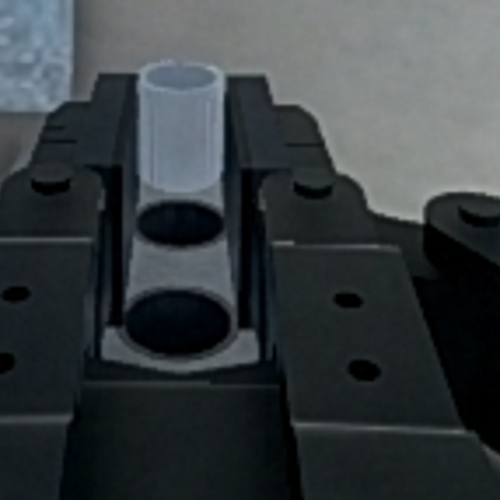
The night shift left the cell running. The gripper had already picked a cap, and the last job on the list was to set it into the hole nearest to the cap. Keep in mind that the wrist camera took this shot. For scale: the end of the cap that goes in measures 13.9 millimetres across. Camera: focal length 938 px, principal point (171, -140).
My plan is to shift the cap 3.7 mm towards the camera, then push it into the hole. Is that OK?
Yes. It's already straight, so go ahead.

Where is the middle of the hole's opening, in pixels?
(177, 321)

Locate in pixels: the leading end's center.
(179, 176)

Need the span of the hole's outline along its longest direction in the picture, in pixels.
110

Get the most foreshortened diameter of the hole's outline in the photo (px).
66

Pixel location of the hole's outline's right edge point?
(232, 322)

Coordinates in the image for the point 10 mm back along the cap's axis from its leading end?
(180, 118)

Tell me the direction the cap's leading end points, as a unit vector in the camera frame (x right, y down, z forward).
[-0.01, 0.99, 0.12]

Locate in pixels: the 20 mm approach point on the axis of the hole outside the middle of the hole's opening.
(178, 204)

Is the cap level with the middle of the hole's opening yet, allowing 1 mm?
No

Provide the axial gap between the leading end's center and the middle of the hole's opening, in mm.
22.9

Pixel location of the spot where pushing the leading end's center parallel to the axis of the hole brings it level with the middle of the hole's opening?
(178, 307)
